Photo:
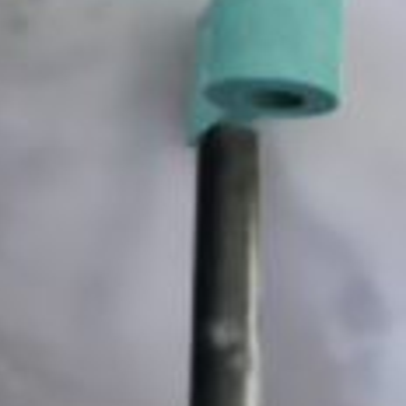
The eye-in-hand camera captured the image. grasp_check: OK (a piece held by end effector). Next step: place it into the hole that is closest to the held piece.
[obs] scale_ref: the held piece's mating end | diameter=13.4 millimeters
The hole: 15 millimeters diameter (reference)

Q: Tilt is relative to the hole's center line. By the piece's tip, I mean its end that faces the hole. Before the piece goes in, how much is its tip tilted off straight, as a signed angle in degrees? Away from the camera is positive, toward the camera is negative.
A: +16°
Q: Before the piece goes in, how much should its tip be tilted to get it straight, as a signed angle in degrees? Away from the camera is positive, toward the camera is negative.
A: -16°
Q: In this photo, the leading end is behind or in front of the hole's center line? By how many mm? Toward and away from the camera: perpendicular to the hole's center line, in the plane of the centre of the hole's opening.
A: Hard to tell from this view: somewhere between 8.0 mm in front and 4.0 mm behind. A closer look or another angle would help.
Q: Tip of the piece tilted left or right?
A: Left
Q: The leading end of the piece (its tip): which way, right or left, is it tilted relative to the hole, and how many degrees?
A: Left, 3°
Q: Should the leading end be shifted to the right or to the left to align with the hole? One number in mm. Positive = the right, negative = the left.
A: 8.6
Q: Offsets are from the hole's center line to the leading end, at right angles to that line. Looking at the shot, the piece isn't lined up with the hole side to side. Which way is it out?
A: Left
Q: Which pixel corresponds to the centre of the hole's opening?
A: [271, 99]
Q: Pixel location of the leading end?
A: [228, 137]
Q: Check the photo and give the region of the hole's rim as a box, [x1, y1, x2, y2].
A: [237, 89, 305, 109]
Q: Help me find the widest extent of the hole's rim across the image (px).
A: 69 px
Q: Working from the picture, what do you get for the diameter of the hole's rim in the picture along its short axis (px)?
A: 19 px
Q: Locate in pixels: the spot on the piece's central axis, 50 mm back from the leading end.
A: [225, 364]
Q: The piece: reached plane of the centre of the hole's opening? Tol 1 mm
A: no
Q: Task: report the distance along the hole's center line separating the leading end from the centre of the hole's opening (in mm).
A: 10.9 mm
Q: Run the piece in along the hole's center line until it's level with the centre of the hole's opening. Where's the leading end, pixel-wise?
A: [232, 89]
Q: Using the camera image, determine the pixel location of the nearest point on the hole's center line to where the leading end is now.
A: [268, 146]
